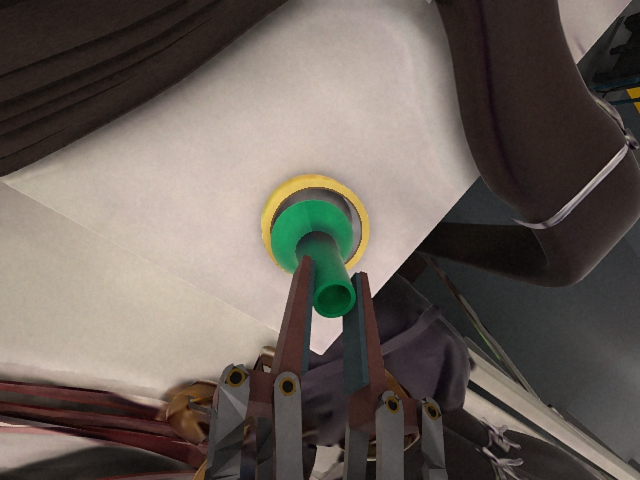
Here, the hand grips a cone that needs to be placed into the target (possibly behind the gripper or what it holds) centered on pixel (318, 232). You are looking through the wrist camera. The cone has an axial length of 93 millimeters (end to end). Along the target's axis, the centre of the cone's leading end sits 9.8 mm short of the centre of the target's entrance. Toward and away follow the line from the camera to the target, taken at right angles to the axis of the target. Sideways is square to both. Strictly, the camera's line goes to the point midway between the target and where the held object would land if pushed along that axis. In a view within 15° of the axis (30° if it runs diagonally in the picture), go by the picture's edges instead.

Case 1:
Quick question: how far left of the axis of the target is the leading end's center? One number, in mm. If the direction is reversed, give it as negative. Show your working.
Leading end at (312, 240), target at (318, 232)
Gap along the axis ≈ 9.8 mm
Pushed straight in, it lands at (310, 236)
Its miss has a component of 8.4 px left
Scale that way ≈ 1.14 px/mm
Offset = 8.4 / 1.14 = 7.4 mm
Answer: +7.4

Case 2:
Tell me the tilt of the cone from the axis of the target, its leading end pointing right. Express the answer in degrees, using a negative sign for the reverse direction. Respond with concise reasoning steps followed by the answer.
Leading end at (312, 240)
50 mm back along its center line: (321, 266)
If it were straight, that would be at (322, 263)
The difference has a component of 2.6 px left
At about 1.5 px/mm, that's 2.6 / 1.5 = 1.7 mm
Its back end leans asin(1.7 / 50) = 2° that way, so its leading end points right
Answer: +2
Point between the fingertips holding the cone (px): (329, 277)
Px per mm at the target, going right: 1.1
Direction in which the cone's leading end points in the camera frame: [-0.15, -0.34, 0.93]
